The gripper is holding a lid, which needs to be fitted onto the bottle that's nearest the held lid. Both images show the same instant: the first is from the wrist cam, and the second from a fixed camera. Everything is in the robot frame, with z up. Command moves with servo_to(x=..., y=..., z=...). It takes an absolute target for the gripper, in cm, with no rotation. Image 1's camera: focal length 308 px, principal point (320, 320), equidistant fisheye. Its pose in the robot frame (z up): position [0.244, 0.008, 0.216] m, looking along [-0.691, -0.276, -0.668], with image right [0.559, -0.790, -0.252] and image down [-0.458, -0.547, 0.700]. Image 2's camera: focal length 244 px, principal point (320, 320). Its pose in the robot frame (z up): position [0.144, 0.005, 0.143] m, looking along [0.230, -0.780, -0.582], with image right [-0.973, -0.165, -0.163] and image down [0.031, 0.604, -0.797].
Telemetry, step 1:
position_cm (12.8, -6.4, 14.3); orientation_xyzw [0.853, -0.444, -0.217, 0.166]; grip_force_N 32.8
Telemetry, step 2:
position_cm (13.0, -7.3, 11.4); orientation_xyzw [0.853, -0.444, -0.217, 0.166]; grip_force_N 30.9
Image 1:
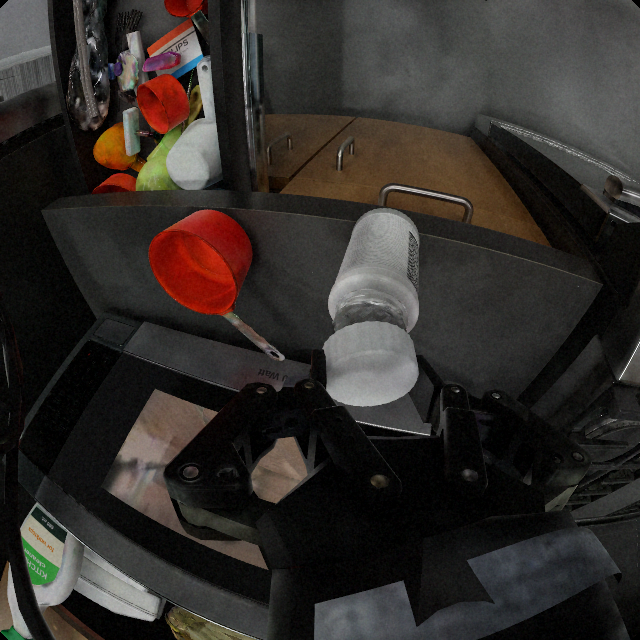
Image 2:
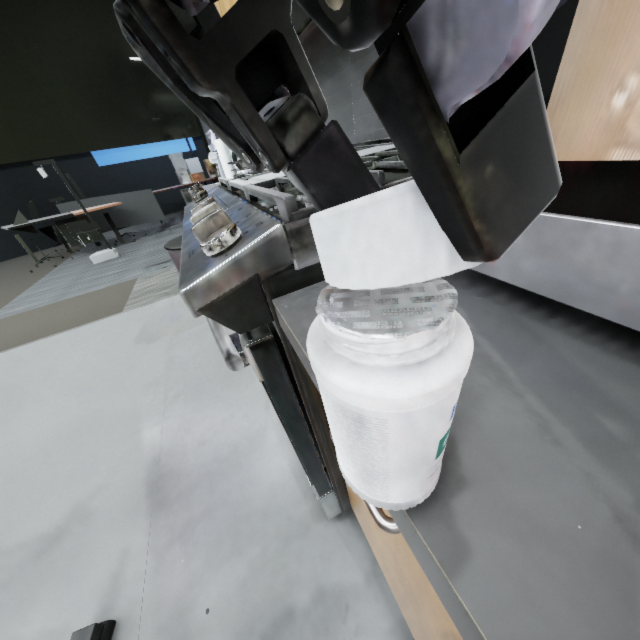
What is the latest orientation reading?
[0.853, -0.444, -0.217, 0.166]

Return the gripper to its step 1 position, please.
servo_to(x=12.8, y=-6.4, z=14.3)

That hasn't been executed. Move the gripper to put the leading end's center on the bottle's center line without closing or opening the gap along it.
servo_to(x=13.8, y=-6.5, z=11.4)
